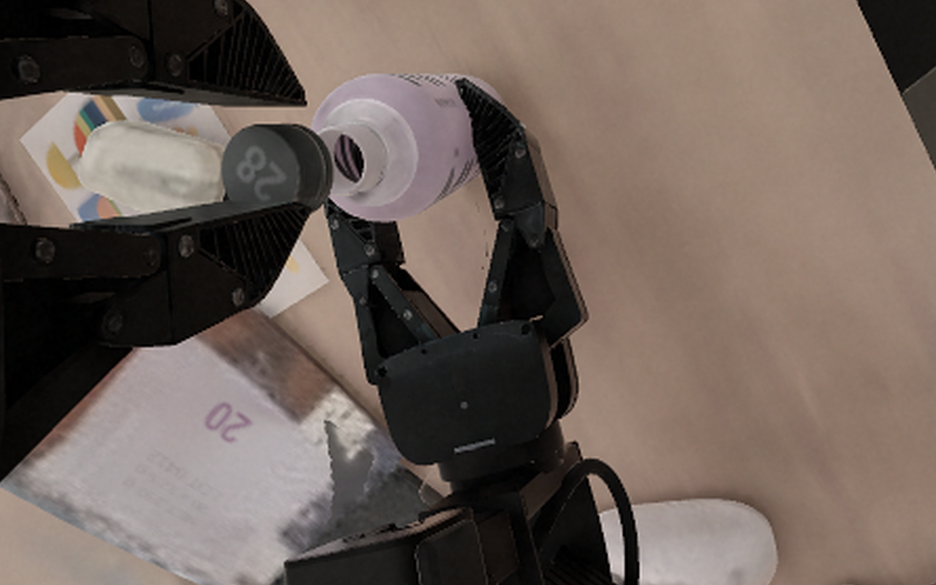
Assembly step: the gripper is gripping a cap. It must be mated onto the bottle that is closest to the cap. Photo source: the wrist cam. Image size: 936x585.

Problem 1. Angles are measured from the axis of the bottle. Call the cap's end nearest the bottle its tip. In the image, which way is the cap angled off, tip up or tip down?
Tip down
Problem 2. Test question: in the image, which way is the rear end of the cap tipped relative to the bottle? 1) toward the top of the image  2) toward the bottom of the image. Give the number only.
1
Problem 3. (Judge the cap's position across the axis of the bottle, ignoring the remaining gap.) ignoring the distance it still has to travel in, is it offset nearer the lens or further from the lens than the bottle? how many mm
further from the lens, 4.3 mm
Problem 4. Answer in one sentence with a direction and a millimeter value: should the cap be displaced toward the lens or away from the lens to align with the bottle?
It should be displaced 4.3 mm toward the lens.
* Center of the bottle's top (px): (335, 162)
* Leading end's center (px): (294, 170)
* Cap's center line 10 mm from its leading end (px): (274, 172)
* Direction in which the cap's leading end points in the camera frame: [0.30, -0.11, 0.95]
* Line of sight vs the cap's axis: 36 degrees
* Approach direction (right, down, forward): [0.21, -0.22, 0.95]
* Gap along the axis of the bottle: 20.5 mm
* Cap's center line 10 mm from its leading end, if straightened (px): (277, 175)
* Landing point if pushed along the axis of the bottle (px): (324, 162)
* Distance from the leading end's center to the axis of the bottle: 4.5 mm
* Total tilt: 8 degrees
